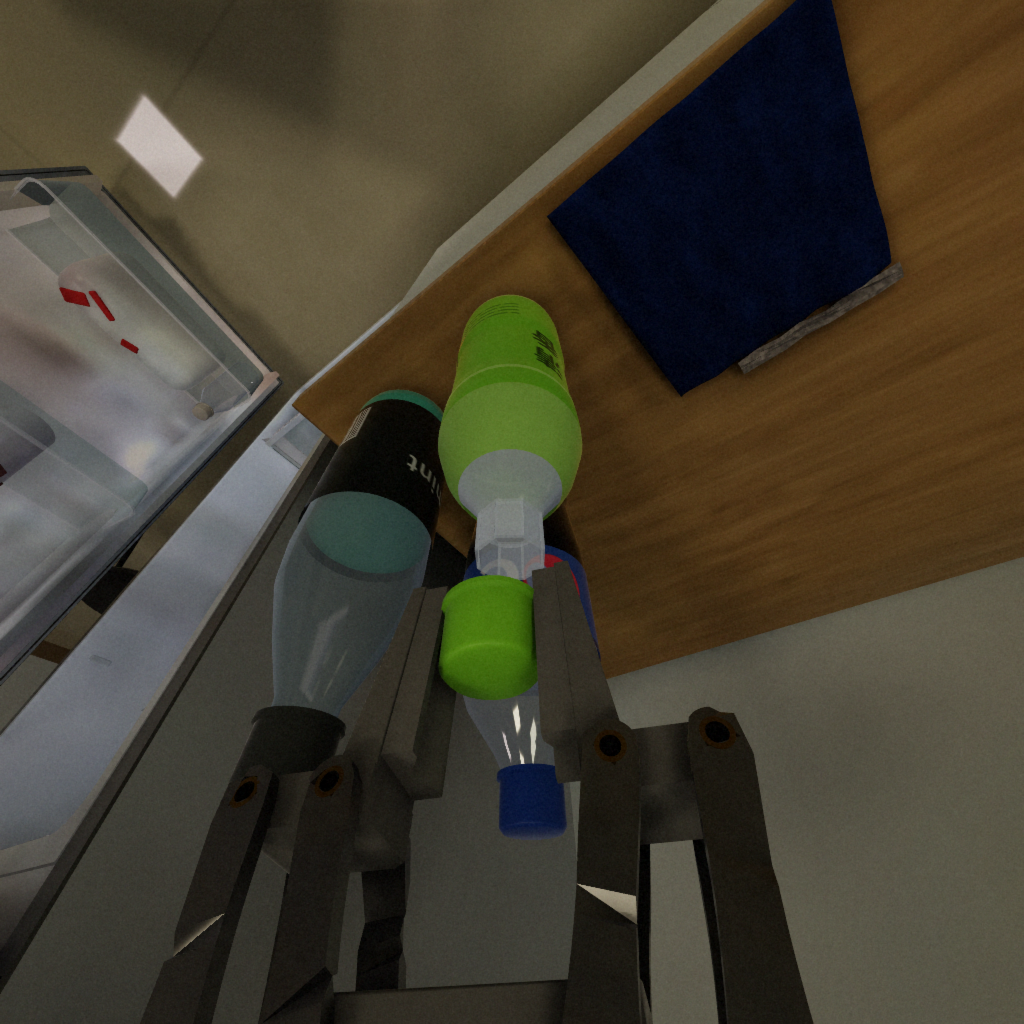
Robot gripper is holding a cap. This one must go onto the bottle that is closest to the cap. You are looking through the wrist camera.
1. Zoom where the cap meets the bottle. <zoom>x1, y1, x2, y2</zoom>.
<zoom>400, 490, 660, 750</zoom>
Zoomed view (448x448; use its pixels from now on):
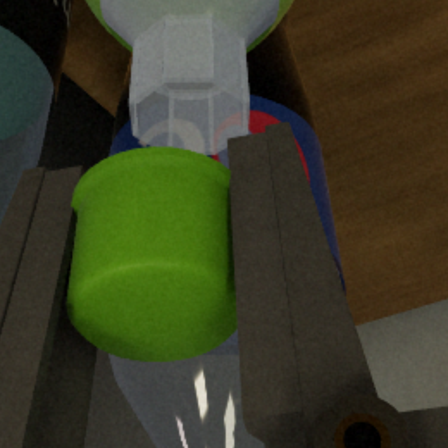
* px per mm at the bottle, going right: 4.7
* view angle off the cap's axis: 51°
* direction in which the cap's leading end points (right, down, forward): [-0.02, -0.60, 0.80]
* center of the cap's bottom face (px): (159, 208)
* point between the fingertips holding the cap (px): (166, 194)
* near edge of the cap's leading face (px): (159, 146)
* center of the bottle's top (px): (189, 119)
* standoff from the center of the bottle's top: 22 mm
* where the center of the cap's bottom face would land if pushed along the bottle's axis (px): (162, 119)
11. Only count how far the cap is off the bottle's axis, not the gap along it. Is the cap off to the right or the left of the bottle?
It's off to the left.
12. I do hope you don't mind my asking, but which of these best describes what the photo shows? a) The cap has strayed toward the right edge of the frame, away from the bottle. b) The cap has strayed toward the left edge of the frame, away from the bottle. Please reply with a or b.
b
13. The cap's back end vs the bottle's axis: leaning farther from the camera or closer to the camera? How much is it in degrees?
closer, 5°
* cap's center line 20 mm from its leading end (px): (157, 304)
